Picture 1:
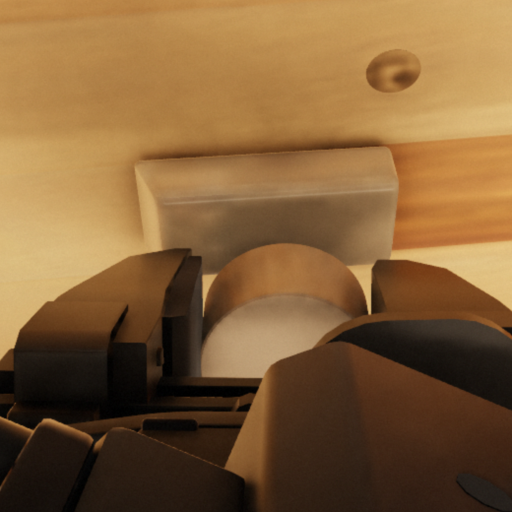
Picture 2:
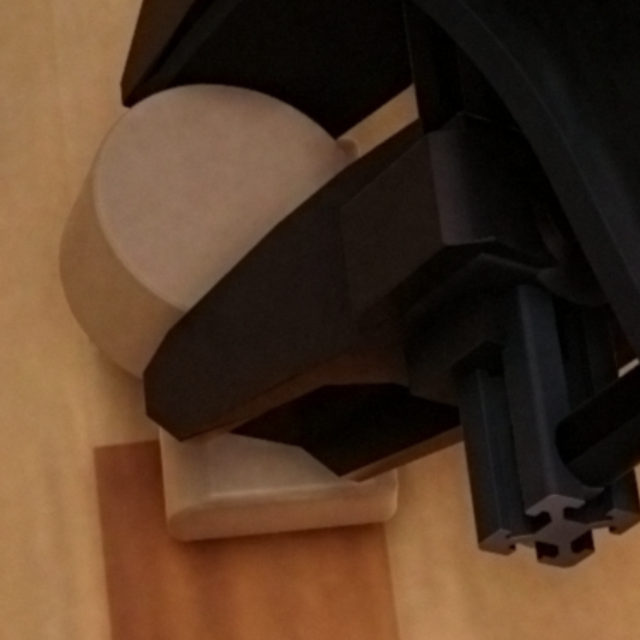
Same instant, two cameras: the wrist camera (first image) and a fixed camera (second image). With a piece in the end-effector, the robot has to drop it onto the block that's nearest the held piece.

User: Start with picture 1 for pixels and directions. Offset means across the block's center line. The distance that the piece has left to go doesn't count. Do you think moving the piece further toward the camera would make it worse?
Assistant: No

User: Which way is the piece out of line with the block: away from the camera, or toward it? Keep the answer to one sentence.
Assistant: It is out of line away from the camera.

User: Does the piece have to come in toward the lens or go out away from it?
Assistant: in

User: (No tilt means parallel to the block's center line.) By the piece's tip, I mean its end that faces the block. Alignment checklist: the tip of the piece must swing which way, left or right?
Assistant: left

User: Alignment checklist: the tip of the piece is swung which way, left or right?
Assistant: right

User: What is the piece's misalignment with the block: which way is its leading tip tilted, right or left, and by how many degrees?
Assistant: Right, 2.9 degrees

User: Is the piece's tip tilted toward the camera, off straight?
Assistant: No.

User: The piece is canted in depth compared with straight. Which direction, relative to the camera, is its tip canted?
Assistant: Away from the camera

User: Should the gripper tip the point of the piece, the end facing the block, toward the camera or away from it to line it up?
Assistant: Toward the camera
